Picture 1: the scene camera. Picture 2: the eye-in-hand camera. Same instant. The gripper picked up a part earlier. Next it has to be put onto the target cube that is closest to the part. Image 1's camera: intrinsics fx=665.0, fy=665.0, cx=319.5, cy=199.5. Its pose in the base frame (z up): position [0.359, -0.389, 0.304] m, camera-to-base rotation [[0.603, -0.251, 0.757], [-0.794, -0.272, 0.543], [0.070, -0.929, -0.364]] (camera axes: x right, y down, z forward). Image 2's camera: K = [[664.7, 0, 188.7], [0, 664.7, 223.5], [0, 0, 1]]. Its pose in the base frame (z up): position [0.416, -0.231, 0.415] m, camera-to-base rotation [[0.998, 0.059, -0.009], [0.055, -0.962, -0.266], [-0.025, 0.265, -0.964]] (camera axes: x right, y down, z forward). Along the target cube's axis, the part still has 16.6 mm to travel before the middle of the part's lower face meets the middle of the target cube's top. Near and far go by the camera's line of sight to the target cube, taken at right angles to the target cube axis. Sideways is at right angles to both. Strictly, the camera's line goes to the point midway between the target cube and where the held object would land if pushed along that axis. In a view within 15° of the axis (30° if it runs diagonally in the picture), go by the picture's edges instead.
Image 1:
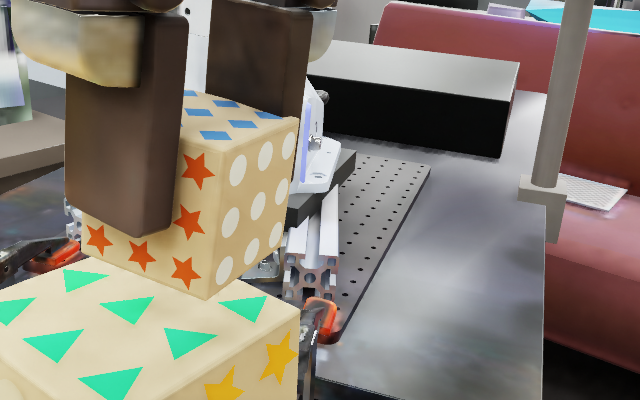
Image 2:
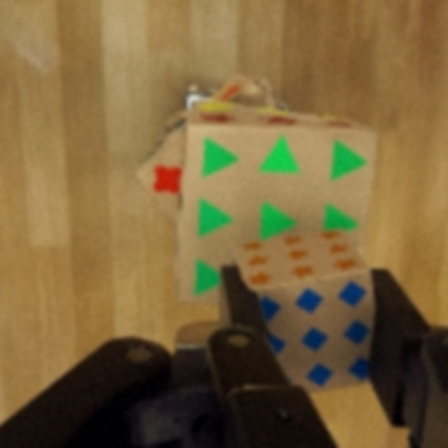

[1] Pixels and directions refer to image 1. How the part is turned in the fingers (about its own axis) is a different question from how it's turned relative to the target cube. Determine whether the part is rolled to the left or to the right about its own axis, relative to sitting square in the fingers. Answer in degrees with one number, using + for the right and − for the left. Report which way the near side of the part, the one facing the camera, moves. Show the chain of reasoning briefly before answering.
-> Across its leading end, its midline runs from (129, 229) to (248, 273)
Square in the fingers, that would run from (138, 225) to (239, 278)
So it's rolled about 11° to the right
Final answer: +11
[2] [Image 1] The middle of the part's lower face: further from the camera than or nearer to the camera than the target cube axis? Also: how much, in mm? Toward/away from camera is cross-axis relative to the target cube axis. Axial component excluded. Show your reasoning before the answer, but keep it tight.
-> Image 1: leading end at (186, 250), target cube at (128, 306)
Image 2: leading end at (294, 284), target cube at (274, 220)
Let g be the gap along the axis, d the offset away from image 1's camera, and s the offset to the right in image 1
s ≈ 12.4 mm
In image 1 it looks 10.5 mm out along the axis: 0.86 g + 0.51 d - 0.02 s = 10.5
In image 2 it looks -1.0 mm across the axis (right is positive): 0.9 d + 0.43 s = -1.0
Solving: g = 16.7 mm, d = -7.0 mm
Final answer: 7.0 mm nearer
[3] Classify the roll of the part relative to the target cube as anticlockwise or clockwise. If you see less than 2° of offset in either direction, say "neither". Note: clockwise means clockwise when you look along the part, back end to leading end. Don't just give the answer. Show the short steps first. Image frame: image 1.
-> Across its leading end, its midline runs from (129, 229) to (248, 273)
Matched to the target cube, that would run from (140, 225) to (238, 279)
So it's rolled about 12° anticlockwise
Final answer: Anticlockwise
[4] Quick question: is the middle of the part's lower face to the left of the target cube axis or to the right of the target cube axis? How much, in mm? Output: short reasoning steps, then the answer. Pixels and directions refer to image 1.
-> Leading end at (186, 250), target cube at (128, 306)
Gap along the axis ≈ 16.6 mm
Pushed straight on, it lands at (186, 319)
Its miss has a component of 58.0 px to the right
Scale that way ≈ 4.68 px/mm
Offset = 58.0 / 4.68 = 12.4 mm
Final answer: 12.4 mm right
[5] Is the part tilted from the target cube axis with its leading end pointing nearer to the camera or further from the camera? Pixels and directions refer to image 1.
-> Further
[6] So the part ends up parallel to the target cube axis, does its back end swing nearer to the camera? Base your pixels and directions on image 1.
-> No
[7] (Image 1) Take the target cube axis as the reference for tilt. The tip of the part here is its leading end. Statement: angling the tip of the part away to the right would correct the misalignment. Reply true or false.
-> true
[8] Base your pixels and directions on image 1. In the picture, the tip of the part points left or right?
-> left
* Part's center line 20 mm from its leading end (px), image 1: (193, 160)
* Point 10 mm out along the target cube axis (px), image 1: (126, 266)
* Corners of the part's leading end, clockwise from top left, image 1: (79, 254), (171, 208), (282, 247), (206, 305)
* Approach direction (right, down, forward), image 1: [-0.07, 0.93, 0.36]
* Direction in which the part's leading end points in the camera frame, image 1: [-0.15, 0.92, 0.37]
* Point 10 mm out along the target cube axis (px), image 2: (277, 230)
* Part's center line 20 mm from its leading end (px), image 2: (306, 318)
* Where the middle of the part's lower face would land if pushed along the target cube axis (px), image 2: (287, 264)
